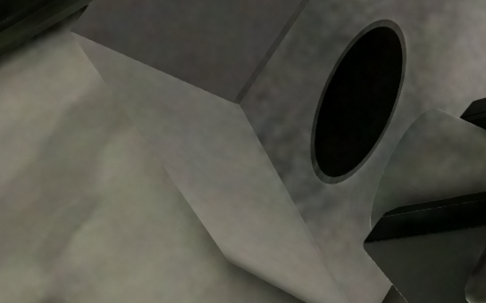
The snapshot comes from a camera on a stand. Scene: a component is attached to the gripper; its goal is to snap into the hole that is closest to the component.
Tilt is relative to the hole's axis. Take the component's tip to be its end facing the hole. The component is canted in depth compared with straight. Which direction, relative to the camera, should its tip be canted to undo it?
Away from the camera
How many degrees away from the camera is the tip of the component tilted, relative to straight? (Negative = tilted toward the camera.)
-4°
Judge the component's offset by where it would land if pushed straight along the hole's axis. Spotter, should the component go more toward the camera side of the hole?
Yes
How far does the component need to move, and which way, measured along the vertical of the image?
7 mm toward the top
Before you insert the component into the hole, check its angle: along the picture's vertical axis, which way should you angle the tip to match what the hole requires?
Down
